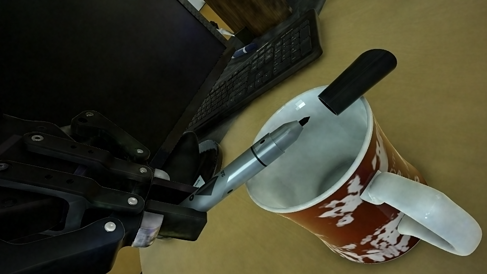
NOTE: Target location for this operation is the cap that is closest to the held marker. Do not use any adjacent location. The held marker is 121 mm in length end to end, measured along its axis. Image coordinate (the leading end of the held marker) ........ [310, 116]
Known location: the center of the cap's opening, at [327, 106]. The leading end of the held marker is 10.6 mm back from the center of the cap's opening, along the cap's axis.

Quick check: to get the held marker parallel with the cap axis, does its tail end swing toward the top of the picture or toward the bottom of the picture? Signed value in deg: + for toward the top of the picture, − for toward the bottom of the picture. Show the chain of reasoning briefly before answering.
Leading end at [310, 116]
50 mm back along its center line: [243, 168]
If it were straight, that would be at [248, 174]
The difference has a component of 7.7 px toward the top of the picture
At about 1.65 px/mm, that's 7.7 / 1.65 = 4.7 mm
Its tail end leans asin(4.7 / 50) = 5° that way, so its leading end points toward the bottom of the picture
Answer: -5
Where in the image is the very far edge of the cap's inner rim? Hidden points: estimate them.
[326, 106]
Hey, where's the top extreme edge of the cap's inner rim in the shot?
[318, 97]
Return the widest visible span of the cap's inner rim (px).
25 px
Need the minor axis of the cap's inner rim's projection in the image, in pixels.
2 px
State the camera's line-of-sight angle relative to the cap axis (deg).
85°
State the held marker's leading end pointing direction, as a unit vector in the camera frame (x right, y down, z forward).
[0.75, -0.62, -0.23]
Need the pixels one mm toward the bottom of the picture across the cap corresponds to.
1.8
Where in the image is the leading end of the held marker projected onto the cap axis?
[313, 119]
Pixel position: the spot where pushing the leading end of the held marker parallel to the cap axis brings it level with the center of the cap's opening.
[324, 102]
